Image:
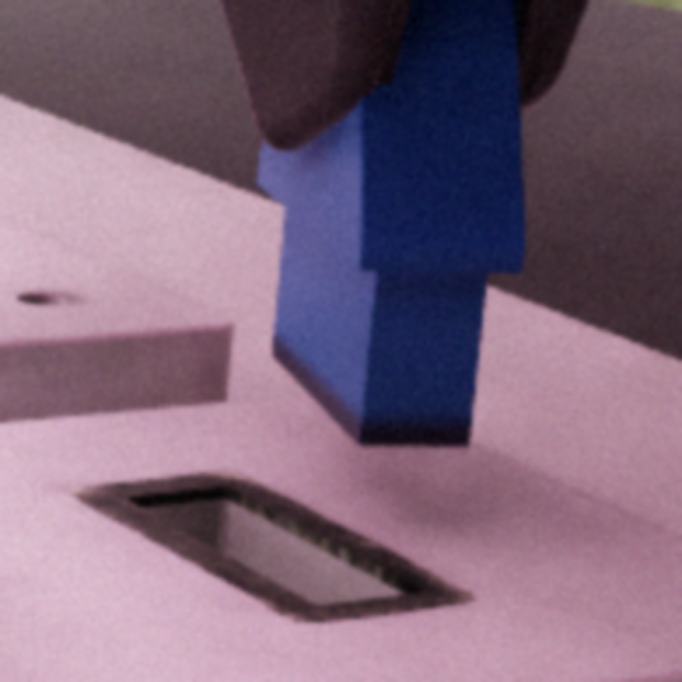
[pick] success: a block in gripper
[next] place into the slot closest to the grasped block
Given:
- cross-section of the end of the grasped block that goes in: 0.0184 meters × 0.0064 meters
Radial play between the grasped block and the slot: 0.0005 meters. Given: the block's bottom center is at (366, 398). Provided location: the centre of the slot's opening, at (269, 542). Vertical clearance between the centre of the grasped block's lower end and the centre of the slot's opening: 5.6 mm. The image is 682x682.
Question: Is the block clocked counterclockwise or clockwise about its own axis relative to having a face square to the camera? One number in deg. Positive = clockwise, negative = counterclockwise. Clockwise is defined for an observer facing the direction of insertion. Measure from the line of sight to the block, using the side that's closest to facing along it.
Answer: -19
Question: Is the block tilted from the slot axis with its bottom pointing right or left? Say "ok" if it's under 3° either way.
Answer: ok
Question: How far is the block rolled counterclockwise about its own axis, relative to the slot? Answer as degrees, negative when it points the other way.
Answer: -19
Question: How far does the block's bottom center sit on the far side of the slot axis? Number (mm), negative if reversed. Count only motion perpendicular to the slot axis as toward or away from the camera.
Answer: 12
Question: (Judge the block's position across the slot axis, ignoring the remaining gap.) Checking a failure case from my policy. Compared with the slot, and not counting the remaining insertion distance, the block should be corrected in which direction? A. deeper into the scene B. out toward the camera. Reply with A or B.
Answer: B
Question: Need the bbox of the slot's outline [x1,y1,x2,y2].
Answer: [120, 485, 428, 606]
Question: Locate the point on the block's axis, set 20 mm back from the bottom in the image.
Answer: (399, 62)
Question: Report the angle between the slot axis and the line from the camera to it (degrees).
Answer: 72°
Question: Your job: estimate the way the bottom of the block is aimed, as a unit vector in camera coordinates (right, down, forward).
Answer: [-0.05, 0.96, 0.27]
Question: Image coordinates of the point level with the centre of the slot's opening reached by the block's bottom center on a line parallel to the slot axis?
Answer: (356, 490)
